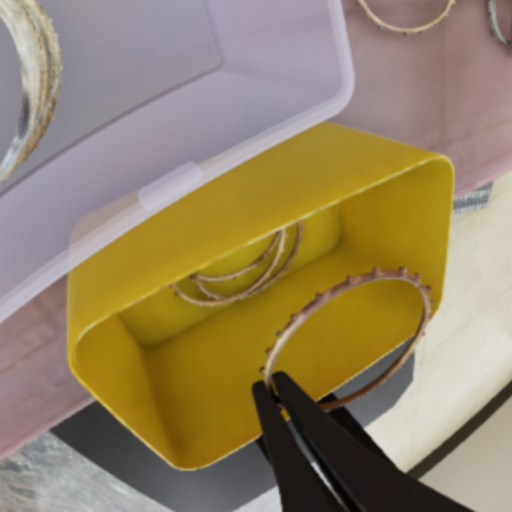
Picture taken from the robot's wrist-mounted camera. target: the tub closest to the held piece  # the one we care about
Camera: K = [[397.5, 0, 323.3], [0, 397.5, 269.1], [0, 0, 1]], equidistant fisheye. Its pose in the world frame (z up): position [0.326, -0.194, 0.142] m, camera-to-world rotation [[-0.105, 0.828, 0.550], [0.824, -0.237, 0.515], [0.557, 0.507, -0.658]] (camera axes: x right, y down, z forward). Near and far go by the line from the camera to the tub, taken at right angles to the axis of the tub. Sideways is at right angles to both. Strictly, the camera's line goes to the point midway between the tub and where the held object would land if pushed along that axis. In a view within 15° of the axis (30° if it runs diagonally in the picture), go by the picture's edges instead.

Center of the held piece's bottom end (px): (351, 346)
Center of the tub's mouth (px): (308, 330)
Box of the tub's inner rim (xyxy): [55, 148, 453, 474]
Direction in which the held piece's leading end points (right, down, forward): [-0.46, -0.56, 0.69]

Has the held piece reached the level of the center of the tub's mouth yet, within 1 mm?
No
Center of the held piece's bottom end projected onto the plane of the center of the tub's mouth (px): (322, 317)
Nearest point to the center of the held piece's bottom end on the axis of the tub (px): (335, 361)

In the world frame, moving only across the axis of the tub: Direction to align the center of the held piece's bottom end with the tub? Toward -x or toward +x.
+x

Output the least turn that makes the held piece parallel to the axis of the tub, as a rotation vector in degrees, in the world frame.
[-6, -2, 0]

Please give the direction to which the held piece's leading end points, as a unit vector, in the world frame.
[-0.03, 0.10, -0.99]

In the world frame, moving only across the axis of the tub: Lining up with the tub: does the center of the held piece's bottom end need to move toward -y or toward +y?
-y

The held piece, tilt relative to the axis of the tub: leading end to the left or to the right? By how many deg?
6° right
